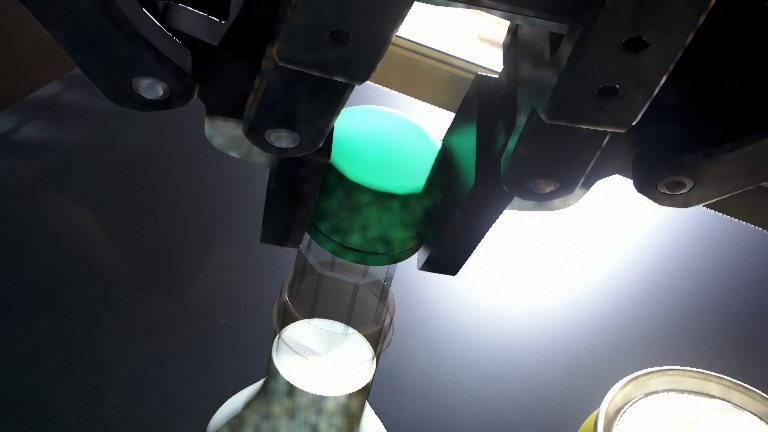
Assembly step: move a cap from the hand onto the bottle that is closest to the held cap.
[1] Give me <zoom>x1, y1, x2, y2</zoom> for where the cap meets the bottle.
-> <zoom>240, 60, 540, 360</zoom>
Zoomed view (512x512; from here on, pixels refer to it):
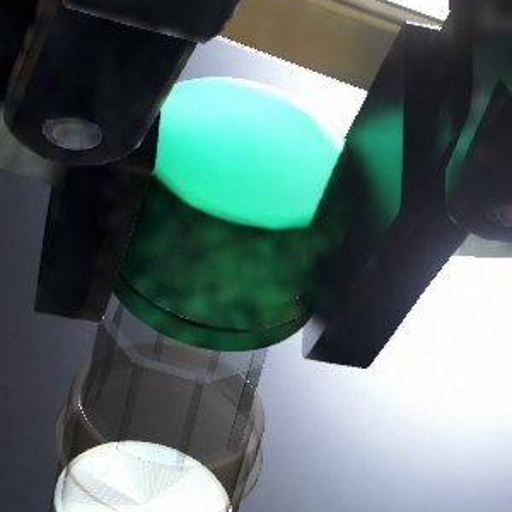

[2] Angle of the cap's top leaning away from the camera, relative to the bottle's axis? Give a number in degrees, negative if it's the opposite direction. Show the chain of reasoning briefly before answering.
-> If it were straight, the cap would be seen about 54° from end-on
It's seen about 46° from end-on
Its top leans 54 - 46 = 8° towards the camera, so its leading end points away from the camera
Answer: -8

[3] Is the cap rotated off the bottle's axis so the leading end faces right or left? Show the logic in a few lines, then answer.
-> Leading end at (211, 267)
10 mm back along its center line: (231, 202)
If it were straight, that would be at (228, 194)
The difference has a component of 4.3 px right
At about 9.34 px/mm, that's 4.3 / 9.34 = 0.5 mm
Its top leans asin(0.5 / 10) = 3° that way, so its leading end points left
Answer: Left

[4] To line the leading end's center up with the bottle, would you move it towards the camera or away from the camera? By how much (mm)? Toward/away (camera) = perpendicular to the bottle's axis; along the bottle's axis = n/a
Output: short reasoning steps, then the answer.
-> Leading end at (211, 267), bottle at (189, 322)
Gap along the axis ≈ 10.1 mm
Pushed straight on, it lands at (194, 337)
Its miss has a component of 12.7 px towards the camera
Scale that way ≈ 5.37 px/mm
Offset = 12.7 / 5.37 = 2.4 mm
Answer: Away, 2.4 mm

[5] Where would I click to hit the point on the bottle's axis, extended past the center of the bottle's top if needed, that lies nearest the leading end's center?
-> (205, 253)
